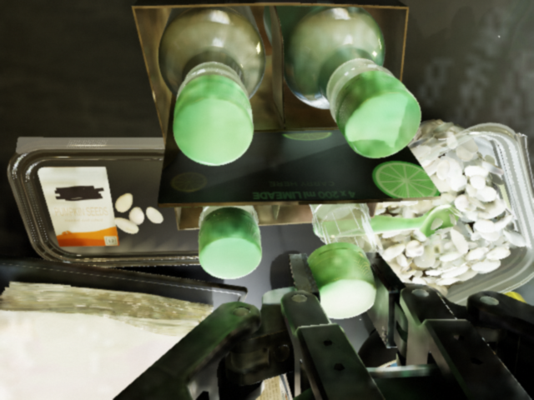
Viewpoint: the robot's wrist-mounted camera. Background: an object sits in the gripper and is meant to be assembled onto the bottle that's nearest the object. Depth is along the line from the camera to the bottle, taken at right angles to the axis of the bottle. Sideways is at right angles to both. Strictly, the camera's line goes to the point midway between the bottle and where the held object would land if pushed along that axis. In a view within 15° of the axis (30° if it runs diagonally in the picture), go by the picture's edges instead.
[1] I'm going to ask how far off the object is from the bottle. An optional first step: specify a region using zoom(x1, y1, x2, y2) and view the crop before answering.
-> zoom(270, 200, 420, 350)
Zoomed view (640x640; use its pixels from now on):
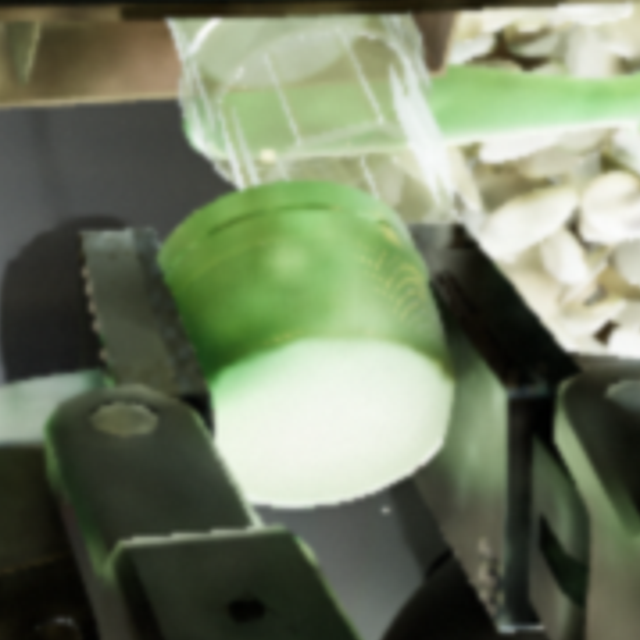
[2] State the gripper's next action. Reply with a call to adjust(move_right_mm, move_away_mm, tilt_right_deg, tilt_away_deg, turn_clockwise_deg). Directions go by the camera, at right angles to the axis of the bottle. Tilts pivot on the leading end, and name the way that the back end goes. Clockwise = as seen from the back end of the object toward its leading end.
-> adjust(8.8, 0.5, 4, 0, 0)
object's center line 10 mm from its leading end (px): (301, 355)
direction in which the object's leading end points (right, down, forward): [-0.05, -0.62, 0.79]
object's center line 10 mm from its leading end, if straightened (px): (309, 353)
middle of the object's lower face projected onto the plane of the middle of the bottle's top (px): (264, 225)
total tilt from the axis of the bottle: 4°
